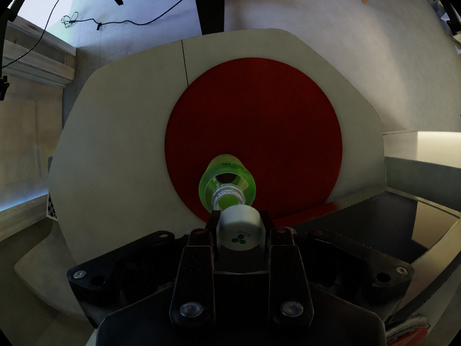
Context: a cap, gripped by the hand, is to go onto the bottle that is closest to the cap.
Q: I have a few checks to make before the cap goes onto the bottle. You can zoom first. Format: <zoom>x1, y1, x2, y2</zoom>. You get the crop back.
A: <zoom>180, 170, 280, 270</zoom>
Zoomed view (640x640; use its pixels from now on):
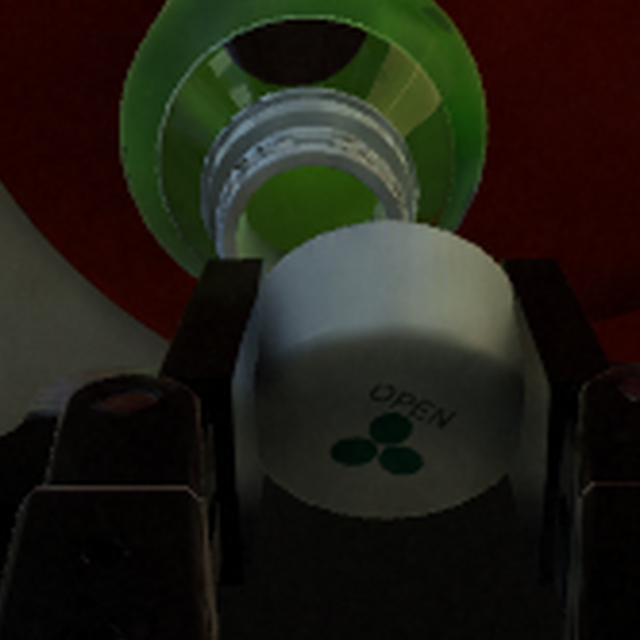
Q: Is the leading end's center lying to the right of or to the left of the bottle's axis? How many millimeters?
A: 7.2 mm right
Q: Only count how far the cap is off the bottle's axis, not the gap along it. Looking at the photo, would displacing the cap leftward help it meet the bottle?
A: Yes
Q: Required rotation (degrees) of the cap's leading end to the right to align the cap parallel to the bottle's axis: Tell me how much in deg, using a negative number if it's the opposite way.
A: -7
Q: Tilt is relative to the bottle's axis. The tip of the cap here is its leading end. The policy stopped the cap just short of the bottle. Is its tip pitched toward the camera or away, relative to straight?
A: Its tip is pitched toward the camera.
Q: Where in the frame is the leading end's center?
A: (386, 320)
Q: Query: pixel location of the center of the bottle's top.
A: (313, 240)
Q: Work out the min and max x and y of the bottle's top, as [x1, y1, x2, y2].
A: [222, 152, 405, 324]
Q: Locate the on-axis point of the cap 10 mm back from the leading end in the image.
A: (386, 383)
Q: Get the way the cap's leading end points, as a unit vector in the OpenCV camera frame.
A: [0.03, -0.47, 0.88]
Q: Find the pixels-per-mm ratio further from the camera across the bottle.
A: 7.0
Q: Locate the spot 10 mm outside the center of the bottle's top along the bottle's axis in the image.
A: (316, 266)
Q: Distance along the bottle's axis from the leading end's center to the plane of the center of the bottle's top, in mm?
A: 28.2 mm
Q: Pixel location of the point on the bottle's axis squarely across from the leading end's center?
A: (321, 323)
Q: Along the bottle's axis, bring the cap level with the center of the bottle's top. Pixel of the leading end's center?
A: (367, 238)
